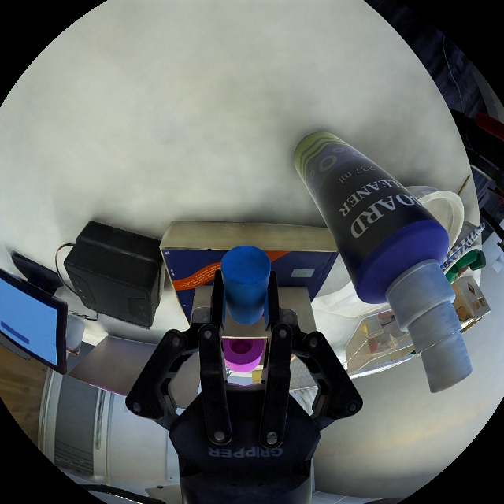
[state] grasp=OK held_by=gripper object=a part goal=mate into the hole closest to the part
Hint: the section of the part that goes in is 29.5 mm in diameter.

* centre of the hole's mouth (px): (240, 342)
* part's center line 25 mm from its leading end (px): (245, 293)
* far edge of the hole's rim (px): (240, 331)
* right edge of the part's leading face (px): (263, 307)
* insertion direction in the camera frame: [-0.03, 0.70, 0.71]
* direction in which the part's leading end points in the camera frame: [-0.02, 0.66, 0.75]
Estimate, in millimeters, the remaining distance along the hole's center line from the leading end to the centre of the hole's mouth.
Unclear from this far: about 88 to 115 mm. A closer look would help.
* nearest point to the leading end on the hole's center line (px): (239, 303)
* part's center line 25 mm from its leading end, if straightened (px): (246, 291)
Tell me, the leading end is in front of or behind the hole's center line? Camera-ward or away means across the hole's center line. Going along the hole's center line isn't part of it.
in front
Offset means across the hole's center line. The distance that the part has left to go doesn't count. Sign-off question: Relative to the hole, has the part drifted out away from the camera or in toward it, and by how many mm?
In toward the camera, 4.9 mm
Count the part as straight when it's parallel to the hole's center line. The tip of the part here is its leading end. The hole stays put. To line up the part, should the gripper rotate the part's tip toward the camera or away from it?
Rotate the tip 3° toward the camera.
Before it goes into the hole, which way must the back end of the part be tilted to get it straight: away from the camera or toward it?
The back end must be tilted 3° away from the camera.
